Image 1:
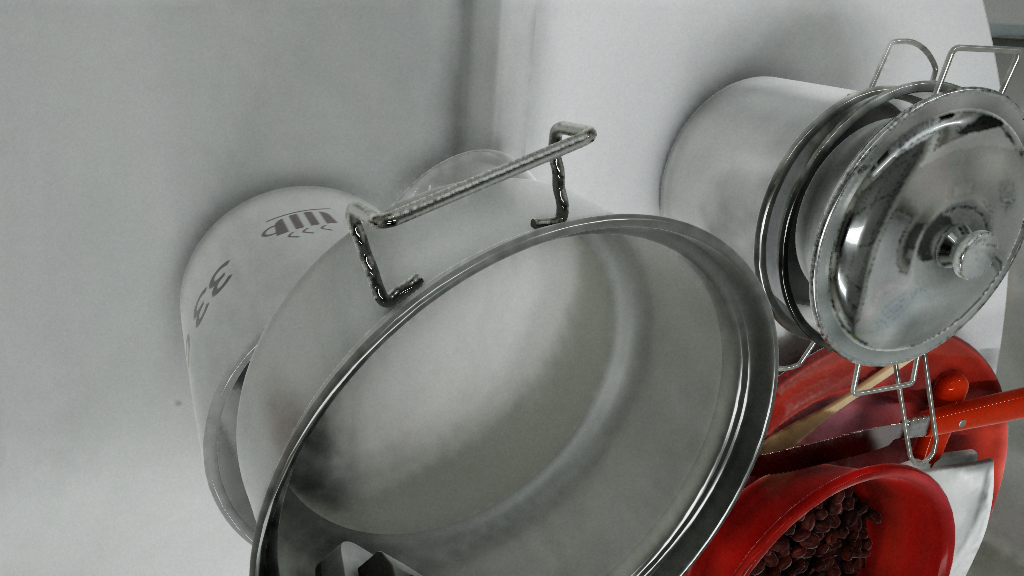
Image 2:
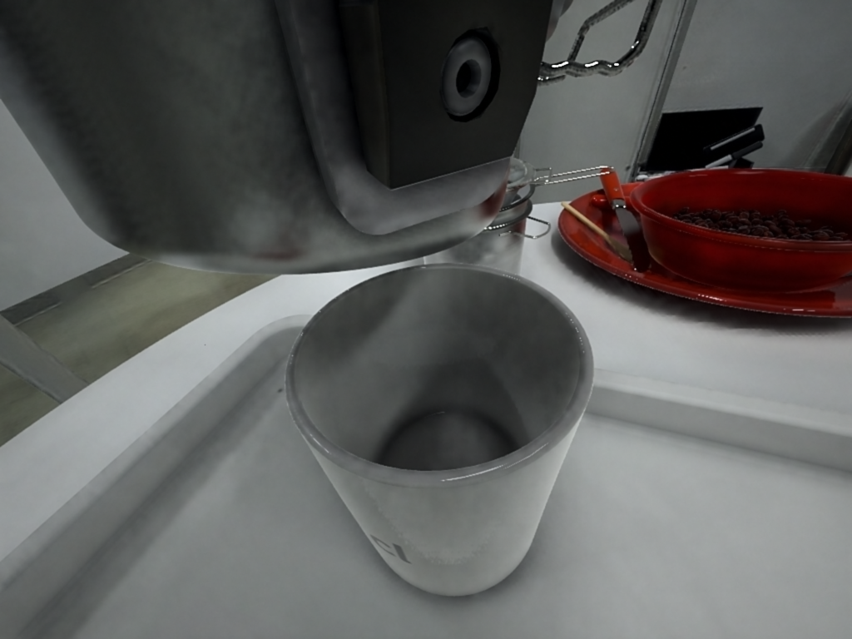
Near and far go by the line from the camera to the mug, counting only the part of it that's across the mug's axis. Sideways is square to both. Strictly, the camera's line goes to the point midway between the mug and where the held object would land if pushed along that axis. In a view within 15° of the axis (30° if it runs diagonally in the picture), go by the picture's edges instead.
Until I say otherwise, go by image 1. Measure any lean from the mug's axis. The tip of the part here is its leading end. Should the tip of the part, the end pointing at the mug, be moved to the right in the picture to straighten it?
Yes
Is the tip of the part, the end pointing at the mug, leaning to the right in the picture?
No
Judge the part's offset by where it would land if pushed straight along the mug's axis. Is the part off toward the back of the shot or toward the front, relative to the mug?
Toward the front
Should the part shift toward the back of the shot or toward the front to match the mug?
Toward the back
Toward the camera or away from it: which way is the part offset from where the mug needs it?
Toward
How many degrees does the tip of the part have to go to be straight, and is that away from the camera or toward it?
8.8°, away from the camera
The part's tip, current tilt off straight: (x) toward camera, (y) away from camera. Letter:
x
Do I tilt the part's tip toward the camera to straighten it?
No.
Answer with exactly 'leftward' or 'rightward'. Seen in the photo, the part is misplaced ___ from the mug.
rightward
